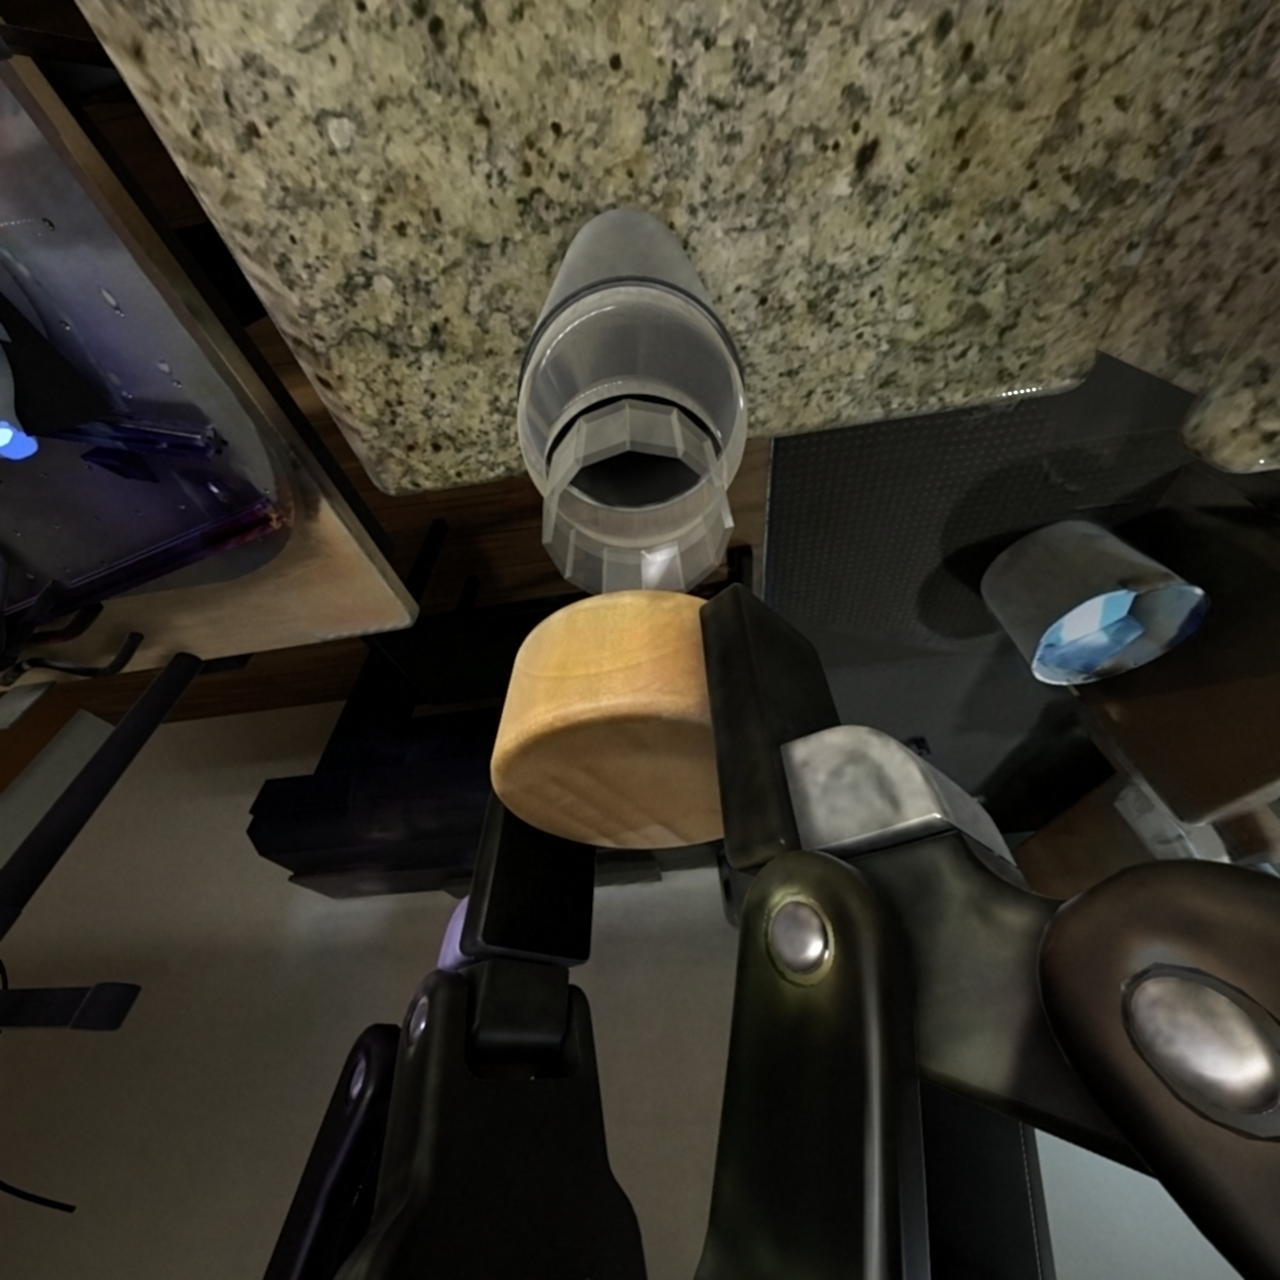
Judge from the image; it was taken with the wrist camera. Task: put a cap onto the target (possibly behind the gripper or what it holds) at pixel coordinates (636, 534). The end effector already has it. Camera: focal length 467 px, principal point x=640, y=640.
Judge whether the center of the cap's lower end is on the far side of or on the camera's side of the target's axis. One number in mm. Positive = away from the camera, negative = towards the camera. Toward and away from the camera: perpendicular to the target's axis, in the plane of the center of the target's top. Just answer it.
+12
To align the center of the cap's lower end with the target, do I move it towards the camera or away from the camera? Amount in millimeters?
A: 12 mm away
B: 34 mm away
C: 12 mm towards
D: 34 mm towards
C
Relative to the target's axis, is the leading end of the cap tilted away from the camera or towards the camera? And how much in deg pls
1 degree away
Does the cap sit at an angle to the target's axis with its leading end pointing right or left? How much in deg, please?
1 degree right
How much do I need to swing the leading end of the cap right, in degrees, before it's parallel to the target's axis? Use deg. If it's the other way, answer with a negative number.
-1
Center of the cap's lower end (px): x=642, y=684
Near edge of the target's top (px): x=632, y=440
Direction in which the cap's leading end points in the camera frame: [0.00, -0.72, 0.69]
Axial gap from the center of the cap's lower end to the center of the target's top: 33 mm
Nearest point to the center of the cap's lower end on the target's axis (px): x=641, y=643
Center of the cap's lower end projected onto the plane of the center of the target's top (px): x=638, y=575
